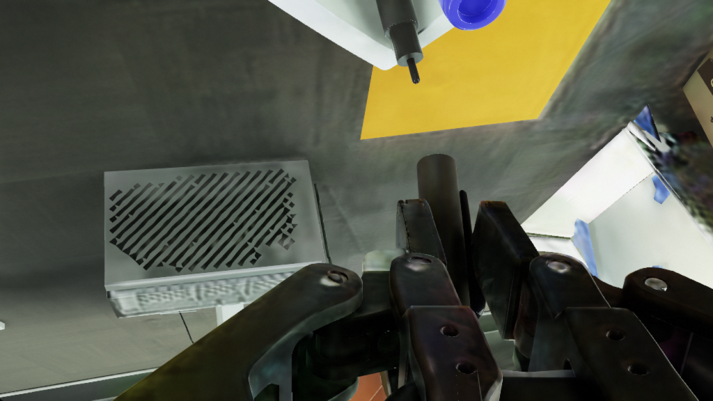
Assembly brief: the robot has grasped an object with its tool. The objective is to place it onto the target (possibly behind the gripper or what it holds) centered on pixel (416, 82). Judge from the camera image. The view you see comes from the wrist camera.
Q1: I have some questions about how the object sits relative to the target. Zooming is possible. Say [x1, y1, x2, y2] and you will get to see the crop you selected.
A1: [300, 50, 540, 290]
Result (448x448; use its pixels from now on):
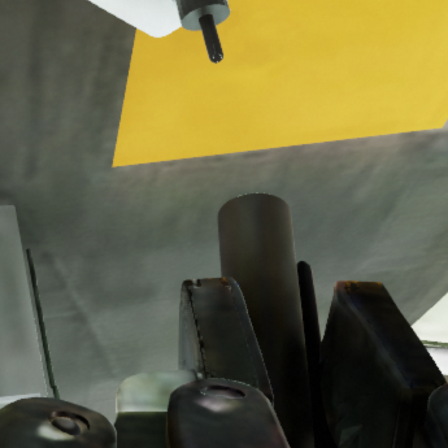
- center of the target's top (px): (217, 60)
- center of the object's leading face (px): (253, 213)
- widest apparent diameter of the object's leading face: 74 px
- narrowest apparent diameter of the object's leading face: 42 px
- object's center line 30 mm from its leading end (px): (268, 370)
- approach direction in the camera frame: [-0.18, -0.89, 0.43]
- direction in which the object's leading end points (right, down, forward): [0.00, -0.84, 0.54]
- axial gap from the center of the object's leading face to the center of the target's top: 29 mm
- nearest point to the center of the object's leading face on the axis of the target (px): (257, 202)
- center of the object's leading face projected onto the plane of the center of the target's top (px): (214, 74)
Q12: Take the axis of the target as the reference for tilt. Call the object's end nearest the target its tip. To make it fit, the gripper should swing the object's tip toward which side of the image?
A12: Left
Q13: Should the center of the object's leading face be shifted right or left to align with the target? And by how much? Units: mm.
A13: right, 1 mm
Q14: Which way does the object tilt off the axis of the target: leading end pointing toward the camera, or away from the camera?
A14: away
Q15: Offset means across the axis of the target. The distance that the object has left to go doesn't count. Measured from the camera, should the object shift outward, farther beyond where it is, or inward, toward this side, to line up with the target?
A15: Inward
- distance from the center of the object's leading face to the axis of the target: 4 mm
